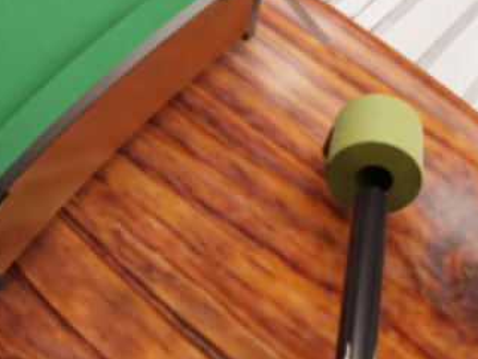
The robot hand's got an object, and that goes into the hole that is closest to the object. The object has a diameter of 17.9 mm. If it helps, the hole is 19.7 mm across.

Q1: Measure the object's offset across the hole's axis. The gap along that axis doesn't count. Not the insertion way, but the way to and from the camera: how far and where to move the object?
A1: 3 mm closer to the camera
